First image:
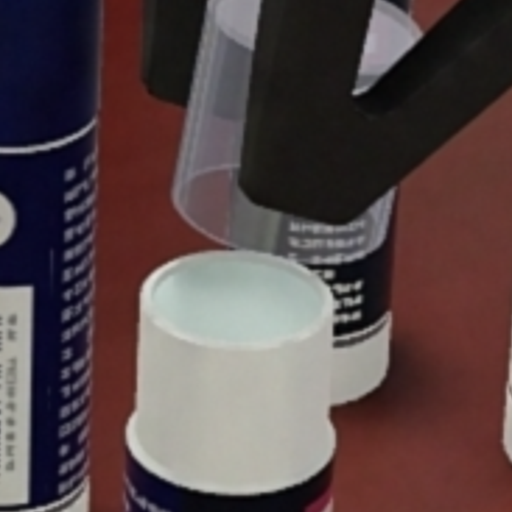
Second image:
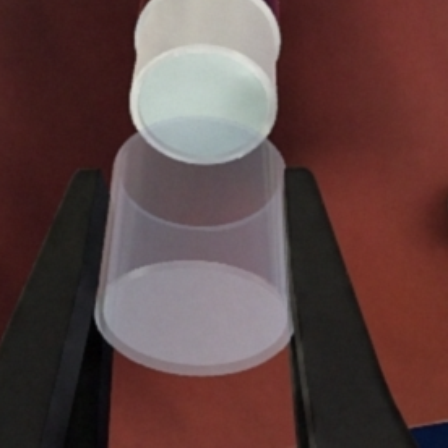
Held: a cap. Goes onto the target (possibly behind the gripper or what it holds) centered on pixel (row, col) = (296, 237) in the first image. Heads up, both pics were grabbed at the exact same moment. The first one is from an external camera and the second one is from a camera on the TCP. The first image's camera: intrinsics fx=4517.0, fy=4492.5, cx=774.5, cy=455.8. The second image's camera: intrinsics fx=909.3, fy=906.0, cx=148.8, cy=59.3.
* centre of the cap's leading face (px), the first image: (279, 213)
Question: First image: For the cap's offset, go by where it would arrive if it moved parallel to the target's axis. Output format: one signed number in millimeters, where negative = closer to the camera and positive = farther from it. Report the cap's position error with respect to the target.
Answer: 2
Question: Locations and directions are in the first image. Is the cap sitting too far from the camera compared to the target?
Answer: Yes
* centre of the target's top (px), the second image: (202, 108)
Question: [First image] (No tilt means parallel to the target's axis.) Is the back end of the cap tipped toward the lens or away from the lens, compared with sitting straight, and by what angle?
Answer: Away from the lens, 4°
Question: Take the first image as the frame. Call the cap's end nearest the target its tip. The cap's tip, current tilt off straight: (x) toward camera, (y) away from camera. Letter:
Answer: x
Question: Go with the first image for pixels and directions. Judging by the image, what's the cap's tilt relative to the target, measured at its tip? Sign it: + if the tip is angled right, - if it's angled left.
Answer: -8°
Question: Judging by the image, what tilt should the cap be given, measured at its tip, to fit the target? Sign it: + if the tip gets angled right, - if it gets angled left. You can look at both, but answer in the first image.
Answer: 8°
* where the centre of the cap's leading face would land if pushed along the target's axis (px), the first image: (274, 291)
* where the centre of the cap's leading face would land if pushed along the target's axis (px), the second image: (202, 132)
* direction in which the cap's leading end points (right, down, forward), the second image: [0.07, -0.66, 0.75]
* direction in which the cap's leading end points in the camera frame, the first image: [-0.23, 0.86, 0.45]
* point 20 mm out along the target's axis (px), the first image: (245, 147)
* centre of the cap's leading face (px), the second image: (199, 176)
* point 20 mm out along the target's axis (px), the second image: (196, 194)
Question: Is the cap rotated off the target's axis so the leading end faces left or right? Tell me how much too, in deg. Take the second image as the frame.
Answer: 1 degree left
